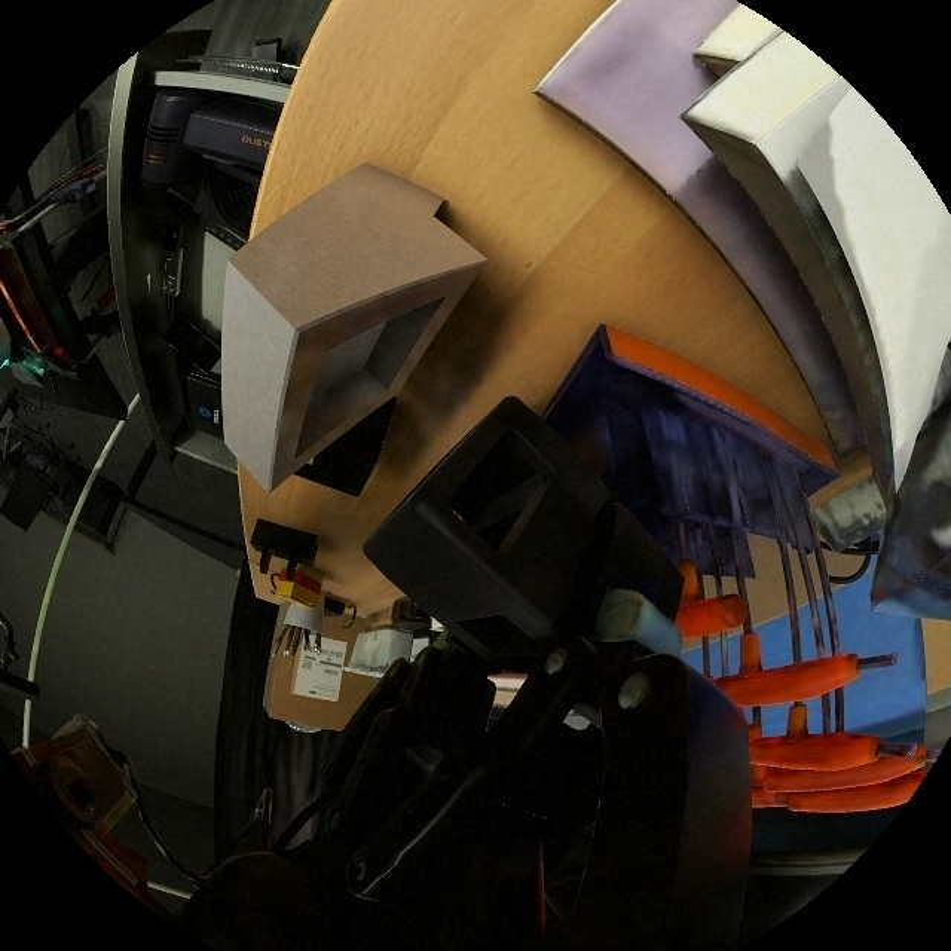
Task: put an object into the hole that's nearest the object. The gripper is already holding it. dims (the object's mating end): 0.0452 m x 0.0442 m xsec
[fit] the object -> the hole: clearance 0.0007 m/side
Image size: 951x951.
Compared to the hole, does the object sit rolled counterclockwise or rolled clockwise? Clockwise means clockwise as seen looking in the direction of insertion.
counterclockwise

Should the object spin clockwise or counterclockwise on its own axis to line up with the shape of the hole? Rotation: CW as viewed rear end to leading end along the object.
clockwise

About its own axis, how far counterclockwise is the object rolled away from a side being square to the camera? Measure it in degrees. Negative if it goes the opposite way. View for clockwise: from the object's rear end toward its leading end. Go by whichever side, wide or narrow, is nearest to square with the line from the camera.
-34.2

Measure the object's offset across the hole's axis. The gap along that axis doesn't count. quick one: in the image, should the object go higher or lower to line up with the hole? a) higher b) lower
a

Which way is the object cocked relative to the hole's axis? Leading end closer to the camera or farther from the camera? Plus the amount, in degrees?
closer, 0.7 deg

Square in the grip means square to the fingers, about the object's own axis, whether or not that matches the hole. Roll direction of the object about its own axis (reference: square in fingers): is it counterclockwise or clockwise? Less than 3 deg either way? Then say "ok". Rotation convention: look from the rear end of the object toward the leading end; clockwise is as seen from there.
ok

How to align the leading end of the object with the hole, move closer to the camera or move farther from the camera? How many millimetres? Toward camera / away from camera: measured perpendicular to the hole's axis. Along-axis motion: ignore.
farther, 3.2 mm

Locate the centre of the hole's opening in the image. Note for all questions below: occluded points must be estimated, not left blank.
(365, 377)

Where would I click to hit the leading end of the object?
(429, 473)

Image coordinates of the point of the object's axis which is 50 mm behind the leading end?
(555, 591)

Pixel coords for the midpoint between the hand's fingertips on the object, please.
(565, 546)

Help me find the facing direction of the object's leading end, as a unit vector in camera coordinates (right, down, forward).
[-0.71, -0.69, -0.11]

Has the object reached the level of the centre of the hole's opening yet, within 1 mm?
no

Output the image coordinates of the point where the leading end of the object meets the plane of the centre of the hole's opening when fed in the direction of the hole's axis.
(346, 391)

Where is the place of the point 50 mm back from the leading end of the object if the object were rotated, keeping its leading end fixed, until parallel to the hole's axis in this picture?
(555, 592)
